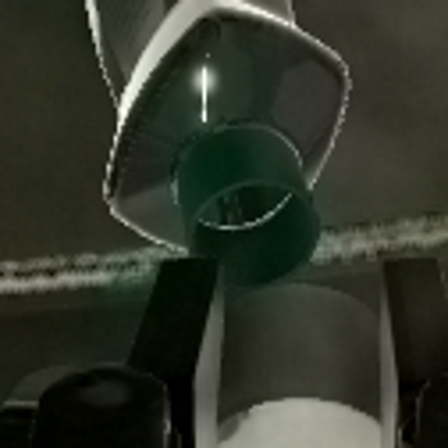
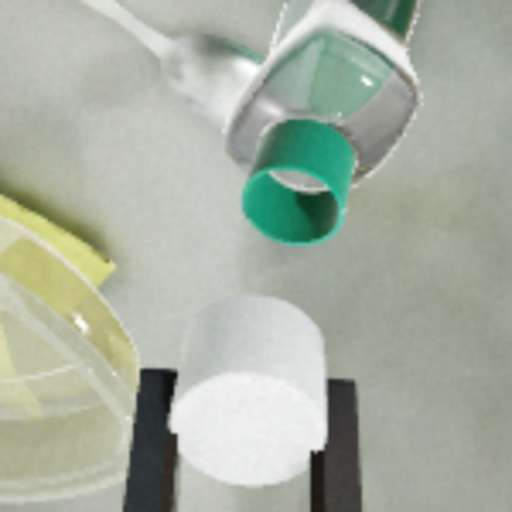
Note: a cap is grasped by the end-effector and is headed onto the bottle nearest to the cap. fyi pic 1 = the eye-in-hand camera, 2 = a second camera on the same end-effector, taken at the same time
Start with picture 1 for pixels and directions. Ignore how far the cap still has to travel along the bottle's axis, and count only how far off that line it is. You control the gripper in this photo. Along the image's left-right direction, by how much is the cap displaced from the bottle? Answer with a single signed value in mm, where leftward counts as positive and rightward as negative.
-1.1 mm
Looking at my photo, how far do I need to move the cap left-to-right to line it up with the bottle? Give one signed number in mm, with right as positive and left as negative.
-1.1 mm
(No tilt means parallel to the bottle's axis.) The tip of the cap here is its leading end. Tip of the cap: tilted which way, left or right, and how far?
11° to the right
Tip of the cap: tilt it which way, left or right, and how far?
11° to the left
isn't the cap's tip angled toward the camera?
yes
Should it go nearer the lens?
No
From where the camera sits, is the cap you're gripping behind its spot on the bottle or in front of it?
In front
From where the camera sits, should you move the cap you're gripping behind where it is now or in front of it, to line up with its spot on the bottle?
Behind
